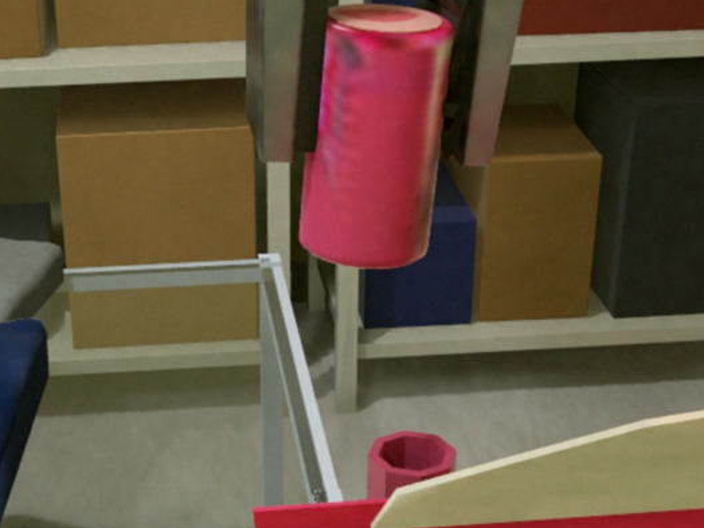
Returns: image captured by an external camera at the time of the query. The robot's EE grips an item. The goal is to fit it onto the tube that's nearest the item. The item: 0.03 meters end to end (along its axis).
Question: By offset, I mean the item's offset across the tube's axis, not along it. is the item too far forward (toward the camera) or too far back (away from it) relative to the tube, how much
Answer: too far forward, 4.5 mm
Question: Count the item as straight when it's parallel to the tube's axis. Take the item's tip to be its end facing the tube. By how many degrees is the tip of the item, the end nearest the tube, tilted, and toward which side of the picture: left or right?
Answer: 4° to the left
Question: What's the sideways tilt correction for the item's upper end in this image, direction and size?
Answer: Left, 4°
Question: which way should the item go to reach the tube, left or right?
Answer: right
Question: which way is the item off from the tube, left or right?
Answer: left
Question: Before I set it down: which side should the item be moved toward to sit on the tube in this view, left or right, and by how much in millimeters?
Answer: Right, 7.6 millimeters
